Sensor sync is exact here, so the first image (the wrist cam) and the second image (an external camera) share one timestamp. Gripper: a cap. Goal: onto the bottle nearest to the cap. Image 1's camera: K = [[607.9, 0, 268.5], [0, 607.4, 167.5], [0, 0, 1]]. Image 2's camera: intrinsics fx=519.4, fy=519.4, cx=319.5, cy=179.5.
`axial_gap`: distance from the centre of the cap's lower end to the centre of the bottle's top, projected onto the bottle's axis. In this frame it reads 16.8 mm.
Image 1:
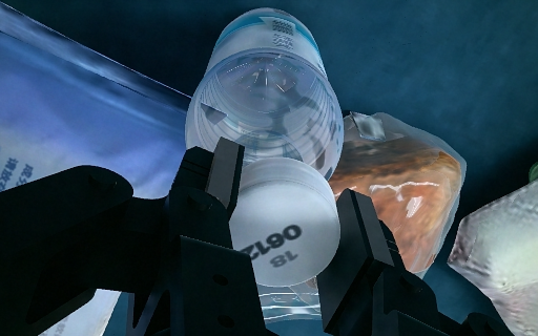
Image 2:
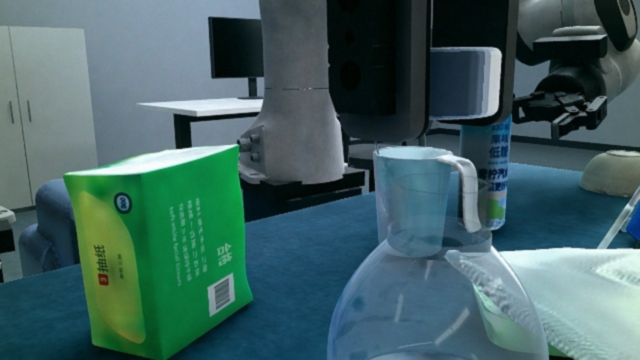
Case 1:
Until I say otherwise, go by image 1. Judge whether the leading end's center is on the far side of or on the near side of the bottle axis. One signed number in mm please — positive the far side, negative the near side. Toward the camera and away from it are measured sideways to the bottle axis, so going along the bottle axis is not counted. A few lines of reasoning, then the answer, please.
Image 1: leading end at (278, 207), bottle at (263, 189)
Image 2: leading end at (434, 113), bottle at (440, 182)
Let g be the gap along the axis, d the offset away from image 1's camera, and s the offset to the right in image 1
s ≈ 4.2 mm
In image 1 it looks 4.6 mm out along the axis: 0.44 g + 0.9 d - 0.02 s = 4.6
In image 2 it looks 17.5 mm out along the axis: 0.98 g - 0.04 d + 0.21 s = 17.5
Solving: g = 16.8 mm, d = -3.0 mm
So: -3.0
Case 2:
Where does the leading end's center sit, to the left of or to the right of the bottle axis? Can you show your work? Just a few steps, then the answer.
Leading end at (278, 207), bottle at (263, 189)
Gap along the axis ≈ 16.8 mm
Pushed straight on, it lands at (277, 180)
Its miss has a component of 14.2 px right
Scale that way ≈ 3.39 px/mm
Offset = 14.2 / 3.39 = 4.2 mm
So: right
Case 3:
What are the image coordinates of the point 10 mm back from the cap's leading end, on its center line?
(278, 225)
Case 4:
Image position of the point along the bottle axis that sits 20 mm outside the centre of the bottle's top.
(262, 223)
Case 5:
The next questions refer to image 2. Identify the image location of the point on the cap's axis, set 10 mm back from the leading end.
(435, 73)
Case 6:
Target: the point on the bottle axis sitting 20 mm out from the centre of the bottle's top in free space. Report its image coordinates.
(443, 102)
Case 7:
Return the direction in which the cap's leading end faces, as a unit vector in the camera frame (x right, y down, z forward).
[0.01, 0.98, 0.22]
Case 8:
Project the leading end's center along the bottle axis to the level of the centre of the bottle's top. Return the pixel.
(432, 178)
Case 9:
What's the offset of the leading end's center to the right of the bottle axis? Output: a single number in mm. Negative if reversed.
-2.2
